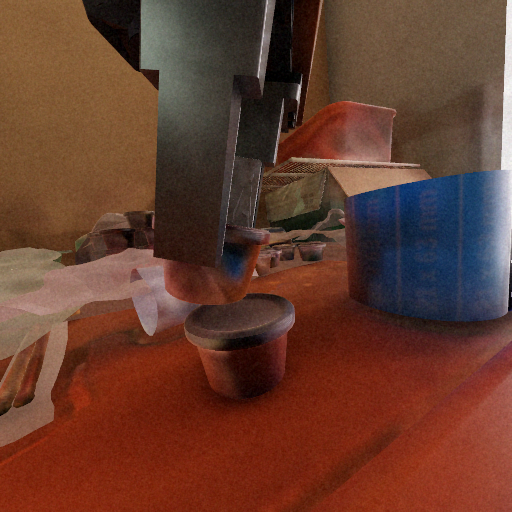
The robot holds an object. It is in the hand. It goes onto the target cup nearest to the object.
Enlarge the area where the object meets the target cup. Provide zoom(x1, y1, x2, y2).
zoom(80, 160, 370, 450)
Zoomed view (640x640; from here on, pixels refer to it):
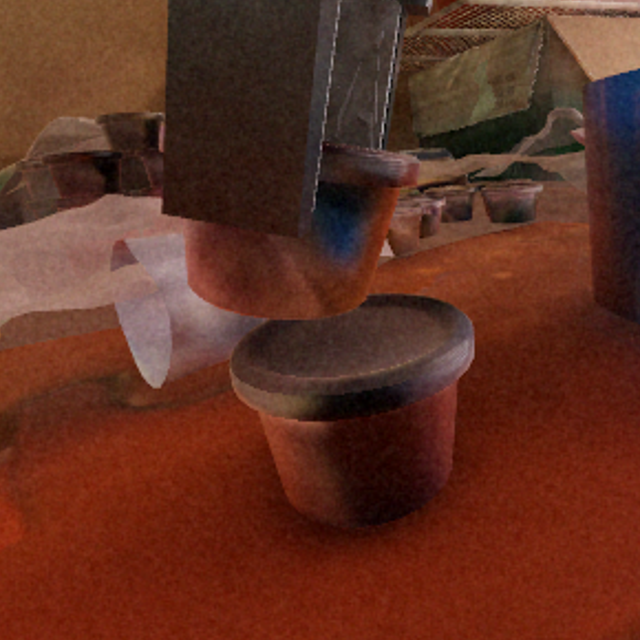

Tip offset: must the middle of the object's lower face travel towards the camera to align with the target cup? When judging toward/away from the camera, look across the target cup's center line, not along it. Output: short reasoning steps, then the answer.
Lower end at (281, 287), target cup at (352, 327)
Gap along the axis ≈ 8.1 mm
Pushed straight on, it lands at (287, 332)
Its miss has a component of 6.4 px away from the camera
Scale that way ≈ 2.02 px/mm
Offset = 6.4 / 2.02 = 3.2 mm
Answer: Yes

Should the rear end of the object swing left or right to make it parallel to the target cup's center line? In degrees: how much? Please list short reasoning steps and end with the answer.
Lower end at (281, 287)
10 mm back along its center line: (288, 231)
If it were straight, that would be at (273, 231)
The difference has a component of 14.4 px right
At about 6.01 px/mm, that's 14.4 / 6.01 = 2.4 mm
Its rear end leans asin(2.4 / 10) = 14° that way, so its lower end points left
Answer: 14° left

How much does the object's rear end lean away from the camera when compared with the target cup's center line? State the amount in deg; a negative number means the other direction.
-4

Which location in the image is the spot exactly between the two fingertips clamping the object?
(307, 195)

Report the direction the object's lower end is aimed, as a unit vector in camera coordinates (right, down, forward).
[-0.15, 0.98, 0.14]

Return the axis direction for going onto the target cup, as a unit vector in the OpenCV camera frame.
[0.10, 0.99, 0.12]
